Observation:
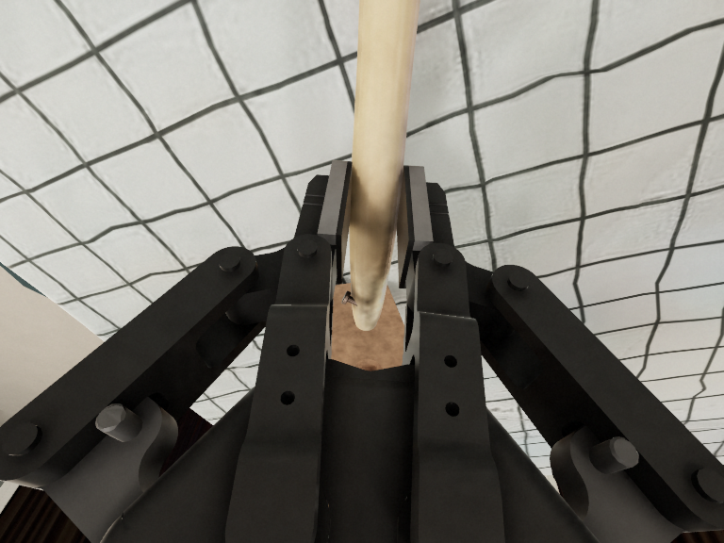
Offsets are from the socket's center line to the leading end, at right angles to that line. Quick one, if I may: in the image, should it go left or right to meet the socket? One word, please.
right
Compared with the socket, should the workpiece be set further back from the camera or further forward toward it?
Further forward
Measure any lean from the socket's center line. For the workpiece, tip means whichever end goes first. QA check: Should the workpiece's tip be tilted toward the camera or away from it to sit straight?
The tip should be tilted 4° away from the camera.
